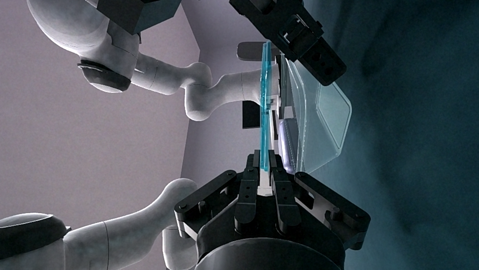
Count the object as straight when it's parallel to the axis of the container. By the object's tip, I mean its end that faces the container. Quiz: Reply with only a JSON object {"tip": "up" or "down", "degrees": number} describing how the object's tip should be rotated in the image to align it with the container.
{"tip": "up", "degrees": 6}
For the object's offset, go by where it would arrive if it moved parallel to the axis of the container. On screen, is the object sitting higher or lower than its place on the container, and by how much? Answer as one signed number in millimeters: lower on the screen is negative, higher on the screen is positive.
+10 mm
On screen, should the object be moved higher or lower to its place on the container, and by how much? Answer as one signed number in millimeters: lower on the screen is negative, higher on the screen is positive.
-10 mm
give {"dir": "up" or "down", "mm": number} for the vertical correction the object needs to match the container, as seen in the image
{"dir": "down", "mm": 10}
